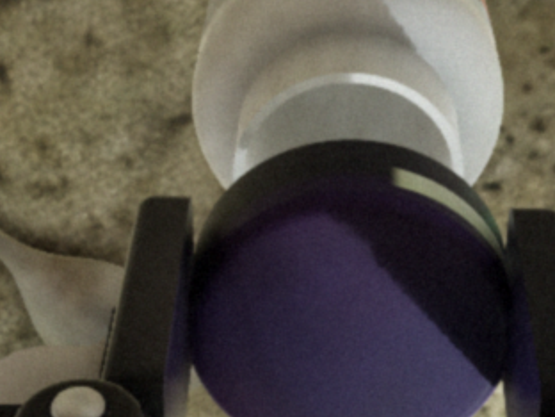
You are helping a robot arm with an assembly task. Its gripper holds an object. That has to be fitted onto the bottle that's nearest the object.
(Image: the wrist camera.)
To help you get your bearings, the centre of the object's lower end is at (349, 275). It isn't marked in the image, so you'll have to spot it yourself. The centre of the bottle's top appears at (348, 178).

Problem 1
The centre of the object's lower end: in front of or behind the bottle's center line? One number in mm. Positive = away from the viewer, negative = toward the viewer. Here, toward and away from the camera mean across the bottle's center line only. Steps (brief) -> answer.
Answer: Leading end at (349, 275), bottle at (348, 178)
Gap along the axis ≈ 28.4 mm
Pushed straight on, it lands at (348, 166)
Its miss has a component of 11.9 px toward the viewer
Scale that way ≈ 5.95 px/mm
Offset = 11.9 / 5.95 = 2.0 mm
So: -2.0
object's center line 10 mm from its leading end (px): (350, 321)
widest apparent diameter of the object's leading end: 311 px
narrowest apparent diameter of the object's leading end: 257 px
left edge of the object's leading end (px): (194, 276)
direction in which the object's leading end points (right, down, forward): [0.01, -0.57, 0.82]
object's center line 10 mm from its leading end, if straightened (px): (350, 320)
